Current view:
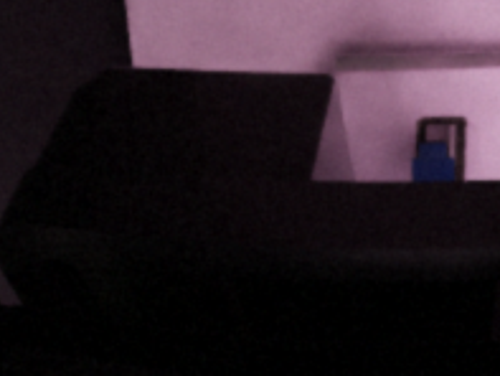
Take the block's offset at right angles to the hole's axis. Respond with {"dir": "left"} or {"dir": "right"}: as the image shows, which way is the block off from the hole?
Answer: {"dir": "left"}
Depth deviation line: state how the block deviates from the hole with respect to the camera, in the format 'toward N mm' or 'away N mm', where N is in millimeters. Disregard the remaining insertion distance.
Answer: away 2.1 mm
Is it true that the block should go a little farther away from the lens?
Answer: No
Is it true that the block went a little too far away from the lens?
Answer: Yes
